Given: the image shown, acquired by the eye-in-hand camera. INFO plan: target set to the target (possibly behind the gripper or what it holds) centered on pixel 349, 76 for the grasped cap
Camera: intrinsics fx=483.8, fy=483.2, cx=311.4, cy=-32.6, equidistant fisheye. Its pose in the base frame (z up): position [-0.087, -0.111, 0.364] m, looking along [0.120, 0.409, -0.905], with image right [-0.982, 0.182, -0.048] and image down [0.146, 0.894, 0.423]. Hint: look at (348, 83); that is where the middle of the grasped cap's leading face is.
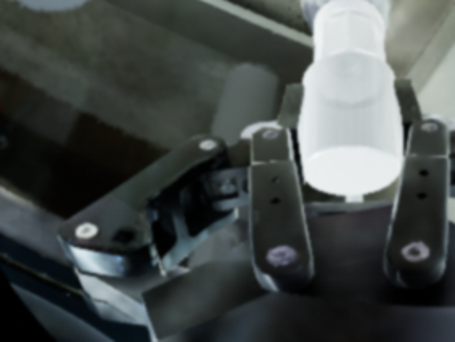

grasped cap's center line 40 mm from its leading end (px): (351, 171)
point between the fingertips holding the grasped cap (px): (350, 105)
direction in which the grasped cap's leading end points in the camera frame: [0.03, -0.57, 0.82]
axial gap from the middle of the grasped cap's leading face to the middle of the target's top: 6.6 mm
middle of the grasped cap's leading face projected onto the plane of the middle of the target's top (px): (348, 73)

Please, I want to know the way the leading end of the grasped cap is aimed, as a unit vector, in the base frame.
[-0.01, -0.17, -0.99]

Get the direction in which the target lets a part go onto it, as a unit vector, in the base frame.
[0.00, 0.00, -1.00]

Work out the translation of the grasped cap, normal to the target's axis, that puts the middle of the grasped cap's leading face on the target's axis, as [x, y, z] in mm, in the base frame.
[-0.3, 1.7, 0.0]

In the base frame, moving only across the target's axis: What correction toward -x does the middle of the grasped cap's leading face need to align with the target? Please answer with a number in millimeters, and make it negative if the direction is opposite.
0.3

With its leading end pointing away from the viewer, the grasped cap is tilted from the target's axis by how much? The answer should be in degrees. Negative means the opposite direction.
-9.8

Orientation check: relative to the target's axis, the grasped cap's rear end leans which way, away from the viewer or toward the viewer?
away

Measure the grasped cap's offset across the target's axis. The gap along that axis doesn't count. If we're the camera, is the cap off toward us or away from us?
toward us

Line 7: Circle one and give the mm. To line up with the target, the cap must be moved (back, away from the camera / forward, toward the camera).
Back, away from the camera, 1.6 mm
